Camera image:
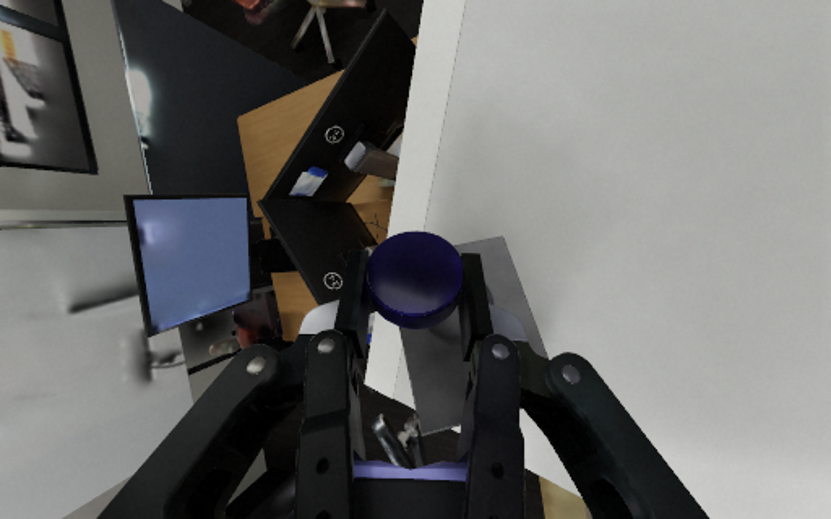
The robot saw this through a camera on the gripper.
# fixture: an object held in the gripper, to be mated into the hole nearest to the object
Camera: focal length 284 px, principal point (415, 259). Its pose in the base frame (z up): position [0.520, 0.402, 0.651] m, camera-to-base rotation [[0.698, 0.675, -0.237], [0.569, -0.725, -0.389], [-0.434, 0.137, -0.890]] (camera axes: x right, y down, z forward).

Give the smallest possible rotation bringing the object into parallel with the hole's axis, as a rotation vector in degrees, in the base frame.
[6, 6, -5]
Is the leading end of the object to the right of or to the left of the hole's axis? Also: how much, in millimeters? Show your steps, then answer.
Leading end at (414, 285), hole at (456, 303)
Gap along the axis ≈ 33.2 mm
Pushed straight in, it lands at (412, 302)
Its miss has a component of 43.1 px to the left
Scale that way ≈ 1.79 px/mm
Offset = 43.1 / 1.79 = 24.1 mm
Final answer: 24.1 mm left
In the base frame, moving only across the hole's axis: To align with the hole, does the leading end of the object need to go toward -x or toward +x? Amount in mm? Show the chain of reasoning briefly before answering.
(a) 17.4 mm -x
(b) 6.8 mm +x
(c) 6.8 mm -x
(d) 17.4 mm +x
Move to the right ≈ 24.1 mm, along [0.70, 0.55, -0.46]
Move toward the bottom of the picture ≈ 0.7 mm, along [0.72, -0.53, 0.45]
x: 24.1 × 0.7 + 0.7 × 0.72 = 17.4 mm
Final answer: d
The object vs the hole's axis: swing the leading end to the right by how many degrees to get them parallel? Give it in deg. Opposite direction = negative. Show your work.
Leading end at (414, 285)
10 mm back along its center line: (415, 275)
If it were straight, that would be at (415, 279)
The difference has a component of 0.6 px to the left
At about 2.4 px/mm, that's 0.6 / 2.4 = 0.2 mm
Its rear end leans asin(0.2 / 10) = 1° that way, so its leading end points to the right
Final answer: -1
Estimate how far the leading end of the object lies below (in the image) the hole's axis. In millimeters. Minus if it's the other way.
-0.7
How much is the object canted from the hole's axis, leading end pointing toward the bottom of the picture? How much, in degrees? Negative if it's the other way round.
9
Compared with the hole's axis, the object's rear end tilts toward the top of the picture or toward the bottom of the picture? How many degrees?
9° up
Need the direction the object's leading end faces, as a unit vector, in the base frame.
[0.13, -0.71, -0.69]
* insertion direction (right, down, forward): [-0.03, 0.36, 0.93]
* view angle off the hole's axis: 16°
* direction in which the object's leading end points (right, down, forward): [-0.01, 0.51, 0.86]
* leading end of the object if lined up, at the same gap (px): (468, 287)
